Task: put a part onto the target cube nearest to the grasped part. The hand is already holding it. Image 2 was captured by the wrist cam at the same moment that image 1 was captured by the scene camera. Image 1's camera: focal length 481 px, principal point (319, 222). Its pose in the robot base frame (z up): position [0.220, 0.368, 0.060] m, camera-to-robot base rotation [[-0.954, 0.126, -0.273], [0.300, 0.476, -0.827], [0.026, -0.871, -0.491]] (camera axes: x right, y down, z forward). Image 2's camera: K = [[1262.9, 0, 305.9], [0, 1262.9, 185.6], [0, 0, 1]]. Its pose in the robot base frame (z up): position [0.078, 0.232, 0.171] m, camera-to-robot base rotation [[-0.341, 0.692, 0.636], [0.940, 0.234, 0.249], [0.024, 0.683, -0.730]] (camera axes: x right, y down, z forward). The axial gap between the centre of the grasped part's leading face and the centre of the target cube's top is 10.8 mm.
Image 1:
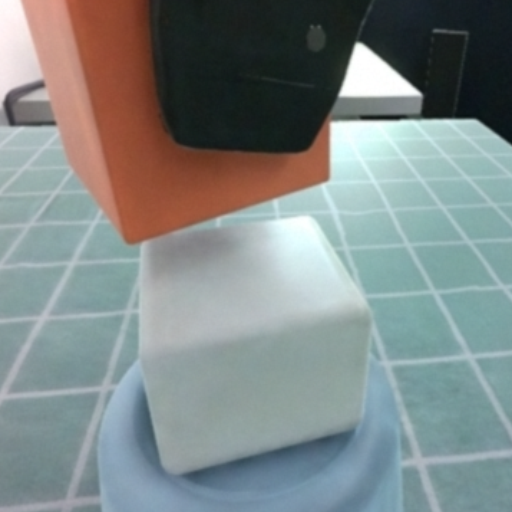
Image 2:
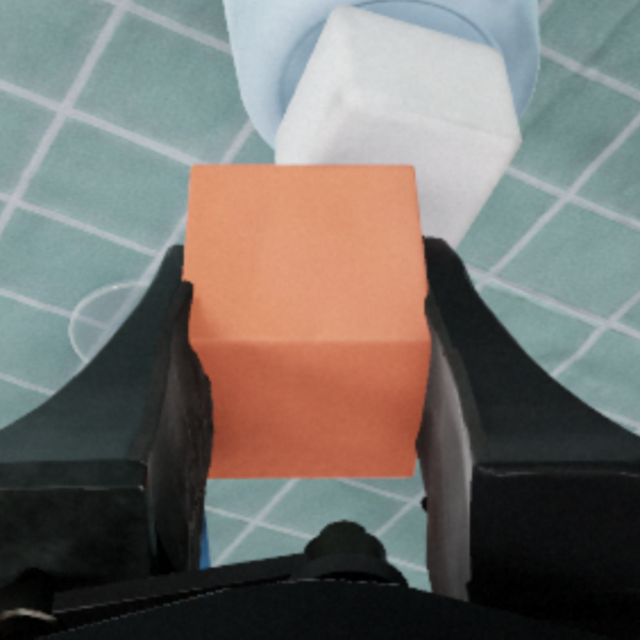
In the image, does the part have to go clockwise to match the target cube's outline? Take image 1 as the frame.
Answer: Yes.
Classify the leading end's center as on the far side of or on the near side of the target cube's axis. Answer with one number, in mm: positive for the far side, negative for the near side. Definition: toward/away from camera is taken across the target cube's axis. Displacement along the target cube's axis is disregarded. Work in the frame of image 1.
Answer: 15
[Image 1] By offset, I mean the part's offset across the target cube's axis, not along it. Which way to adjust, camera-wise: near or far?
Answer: Near.
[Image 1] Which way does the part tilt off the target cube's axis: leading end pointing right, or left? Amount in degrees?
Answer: right, 1.8 degrees
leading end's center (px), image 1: (195, 174)
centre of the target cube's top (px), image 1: (245, 266)
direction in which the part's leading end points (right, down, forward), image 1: [0.00, 0.87, 0.50]
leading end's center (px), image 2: (301, 238)
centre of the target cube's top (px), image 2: (396, 191)
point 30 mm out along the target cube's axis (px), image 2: (411, 324)
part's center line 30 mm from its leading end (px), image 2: (303, 387)
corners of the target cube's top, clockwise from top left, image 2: (343, 95), (525, 144), (443, 274), (275, 234)
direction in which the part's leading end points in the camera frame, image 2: [-0.01, -0.71, 0.71]
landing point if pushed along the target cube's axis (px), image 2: (300, 193)
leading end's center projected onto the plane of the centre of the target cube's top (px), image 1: (201, 226)
